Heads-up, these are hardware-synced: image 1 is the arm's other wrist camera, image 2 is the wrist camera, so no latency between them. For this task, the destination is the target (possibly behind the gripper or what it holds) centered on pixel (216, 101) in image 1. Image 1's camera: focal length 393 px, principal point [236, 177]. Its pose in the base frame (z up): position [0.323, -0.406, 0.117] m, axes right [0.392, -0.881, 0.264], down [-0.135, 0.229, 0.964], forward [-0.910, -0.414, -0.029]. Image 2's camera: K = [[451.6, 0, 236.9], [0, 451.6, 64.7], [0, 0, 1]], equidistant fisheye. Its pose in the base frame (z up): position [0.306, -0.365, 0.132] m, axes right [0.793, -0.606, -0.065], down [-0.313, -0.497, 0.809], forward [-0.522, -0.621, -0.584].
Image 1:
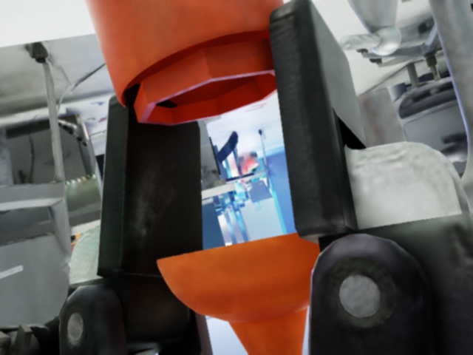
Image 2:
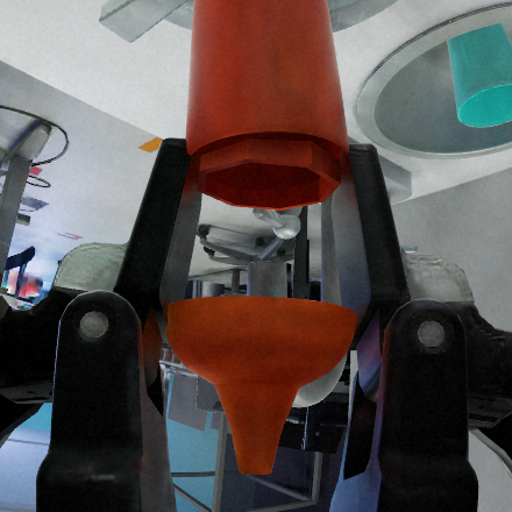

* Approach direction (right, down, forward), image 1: [-0.26, -0.96, 0.03]
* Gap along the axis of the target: 26.4 mm
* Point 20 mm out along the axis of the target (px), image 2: [262, 286]
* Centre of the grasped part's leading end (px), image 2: [260, 319]
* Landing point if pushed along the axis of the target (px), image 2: [266, 188]
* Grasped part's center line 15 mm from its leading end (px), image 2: [253, 397]
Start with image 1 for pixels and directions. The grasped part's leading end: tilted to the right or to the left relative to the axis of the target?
Right
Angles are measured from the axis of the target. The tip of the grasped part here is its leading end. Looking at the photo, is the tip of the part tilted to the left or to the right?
To the right.
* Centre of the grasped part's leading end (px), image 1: [253, 239]
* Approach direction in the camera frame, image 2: [0.07, -0.81, 0.58]
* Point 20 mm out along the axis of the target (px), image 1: [244, 205]
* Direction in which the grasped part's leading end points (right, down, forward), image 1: [-0.16, -0.97, 0.16]
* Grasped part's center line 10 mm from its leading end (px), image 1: [262, 294]
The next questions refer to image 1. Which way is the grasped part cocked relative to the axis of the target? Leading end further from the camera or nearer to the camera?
Further
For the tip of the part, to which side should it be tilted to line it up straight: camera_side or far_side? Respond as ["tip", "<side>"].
["tip", "camera_side"]
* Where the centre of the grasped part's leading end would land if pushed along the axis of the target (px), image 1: [215, 101]
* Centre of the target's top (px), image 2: [267, 188]
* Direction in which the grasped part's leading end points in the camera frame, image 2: [0.09, -0.70, 0.71]
